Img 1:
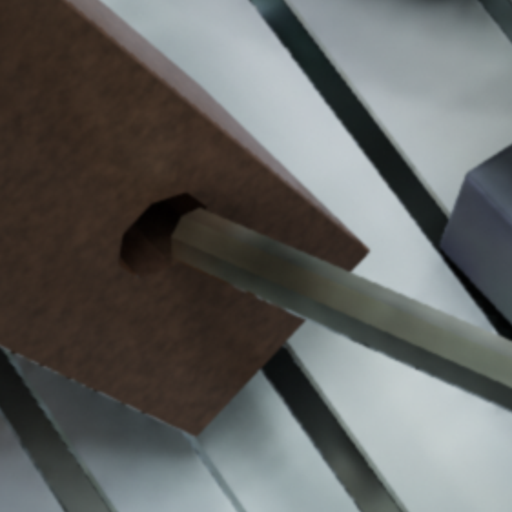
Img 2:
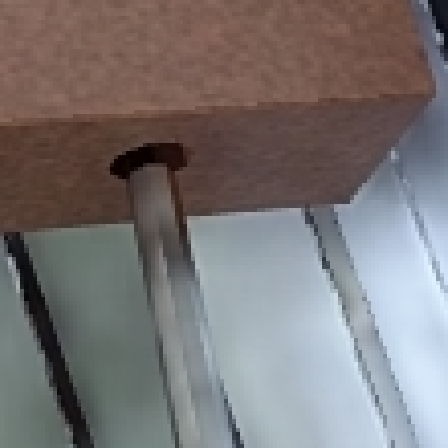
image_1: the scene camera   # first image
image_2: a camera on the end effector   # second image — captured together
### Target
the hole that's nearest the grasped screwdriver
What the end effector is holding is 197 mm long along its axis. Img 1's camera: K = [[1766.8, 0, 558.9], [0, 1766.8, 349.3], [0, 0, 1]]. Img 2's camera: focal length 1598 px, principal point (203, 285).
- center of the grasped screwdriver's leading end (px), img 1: (192, 236)
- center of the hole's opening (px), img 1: (162, 235)
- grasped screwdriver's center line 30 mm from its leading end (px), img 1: (428, 340)
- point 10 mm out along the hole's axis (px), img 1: (222, 297)
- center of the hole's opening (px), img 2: (151, 162)
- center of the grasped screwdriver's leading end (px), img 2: (151, 181)
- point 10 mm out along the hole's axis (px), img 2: (168, 238)
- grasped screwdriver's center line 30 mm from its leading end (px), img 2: (193, 387)
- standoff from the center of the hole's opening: 4 mm
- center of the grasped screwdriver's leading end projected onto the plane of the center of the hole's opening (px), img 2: (145, 154)
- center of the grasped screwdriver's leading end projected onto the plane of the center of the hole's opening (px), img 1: (171, 215)
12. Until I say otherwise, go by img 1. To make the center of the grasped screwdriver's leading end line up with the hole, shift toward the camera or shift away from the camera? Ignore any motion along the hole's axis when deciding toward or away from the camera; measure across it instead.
away
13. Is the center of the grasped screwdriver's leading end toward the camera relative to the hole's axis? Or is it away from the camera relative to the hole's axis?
toward
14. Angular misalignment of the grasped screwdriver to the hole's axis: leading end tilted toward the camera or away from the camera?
away
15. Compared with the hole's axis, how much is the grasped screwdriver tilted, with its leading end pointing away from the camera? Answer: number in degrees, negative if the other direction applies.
9
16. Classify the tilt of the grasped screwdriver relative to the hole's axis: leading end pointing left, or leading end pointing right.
left
